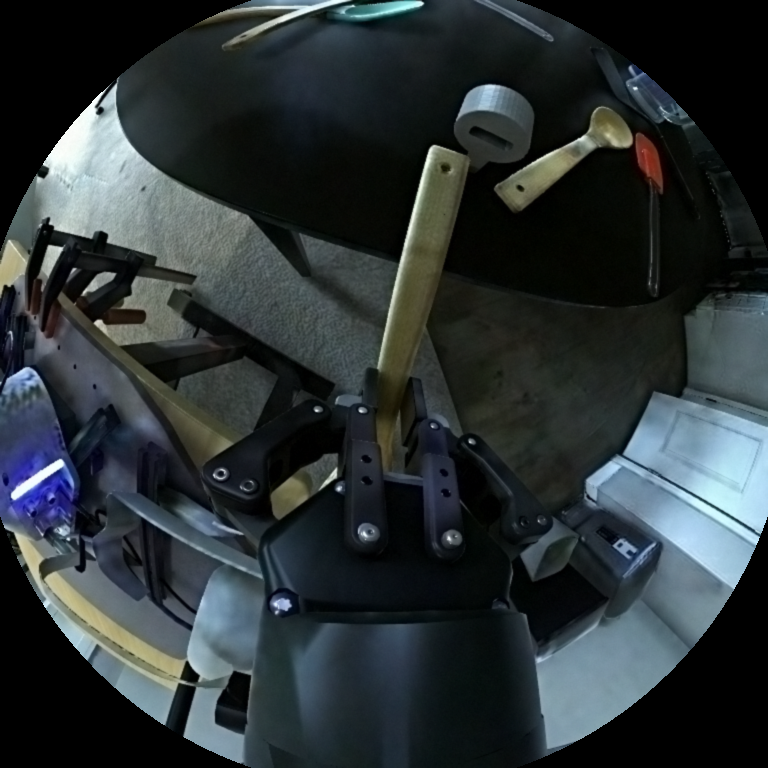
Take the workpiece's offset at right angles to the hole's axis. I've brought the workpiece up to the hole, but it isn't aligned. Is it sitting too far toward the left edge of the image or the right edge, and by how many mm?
The left edge, 21.3 mm
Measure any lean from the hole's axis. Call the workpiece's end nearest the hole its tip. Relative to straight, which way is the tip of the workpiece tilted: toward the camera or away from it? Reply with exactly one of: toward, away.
toward
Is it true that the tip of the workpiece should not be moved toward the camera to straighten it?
Yes
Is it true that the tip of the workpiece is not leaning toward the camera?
No
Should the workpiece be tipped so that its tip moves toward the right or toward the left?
Its tip should move toward the right.
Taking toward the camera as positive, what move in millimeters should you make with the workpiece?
11.4 mm
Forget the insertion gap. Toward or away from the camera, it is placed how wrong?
Too far away from the camera
